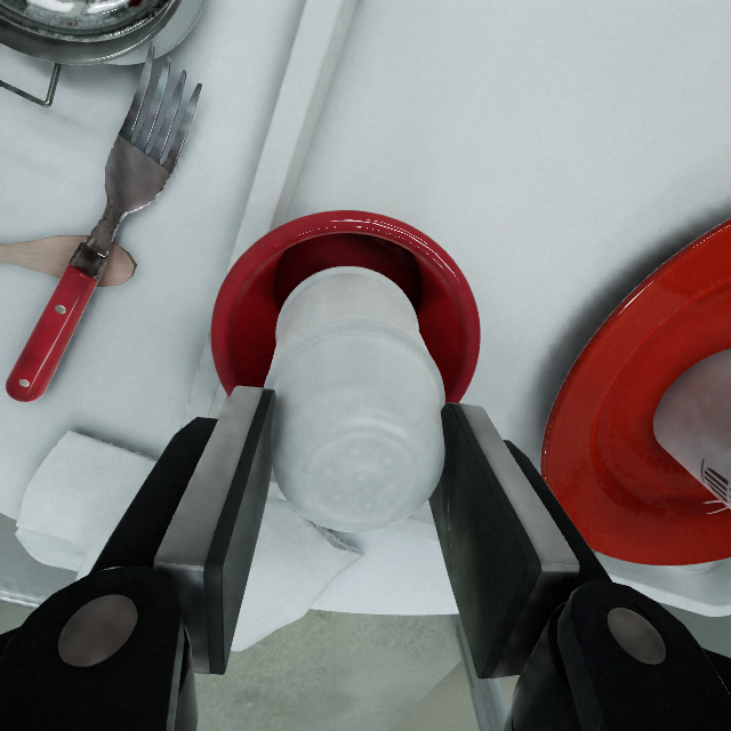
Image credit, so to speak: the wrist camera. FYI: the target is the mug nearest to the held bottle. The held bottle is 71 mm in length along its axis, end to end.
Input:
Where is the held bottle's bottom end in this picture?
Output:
(348, 337)
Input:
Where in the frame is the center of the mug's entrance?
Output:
(346, 354)
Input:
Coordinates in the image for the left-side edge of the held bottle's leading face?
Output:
(277, 340)
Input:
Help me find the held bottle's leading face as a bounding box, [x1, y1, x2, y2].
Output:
[277, 265, 417, 399]
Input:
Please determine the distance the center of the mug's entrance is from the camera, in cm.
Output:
13.4 cm
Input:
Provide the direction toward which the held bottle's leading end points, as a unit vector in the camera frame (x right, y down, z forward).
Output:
[-0.07, -0.39, 0.92]
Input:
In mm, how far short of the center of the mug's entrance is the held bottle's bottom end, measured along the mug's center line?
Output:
3.0 mm
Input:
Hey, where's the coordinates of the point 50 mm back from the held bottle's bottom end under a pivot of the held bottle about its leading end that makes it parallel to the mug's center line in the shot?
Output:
(352, 428)
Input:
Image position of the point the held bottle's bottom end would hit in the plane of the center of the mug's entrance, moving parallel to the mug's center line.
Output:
(348, 334)
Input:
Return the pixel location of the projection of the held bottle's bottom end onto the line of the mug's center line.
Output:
(346, 358)
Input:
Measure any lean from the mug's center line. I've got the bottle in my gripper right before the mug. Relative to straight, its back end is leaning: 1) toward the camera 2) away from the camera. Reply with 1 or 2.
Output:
1
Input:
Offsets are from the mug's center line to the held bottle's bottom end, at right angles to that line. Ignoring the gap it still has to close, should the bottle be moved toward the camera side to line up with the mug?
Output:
No
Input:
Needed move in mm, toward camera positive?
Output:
-7.4 mm
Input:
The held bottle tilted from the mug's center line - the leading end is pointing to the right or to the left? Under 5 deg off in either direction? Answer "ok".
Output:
ok
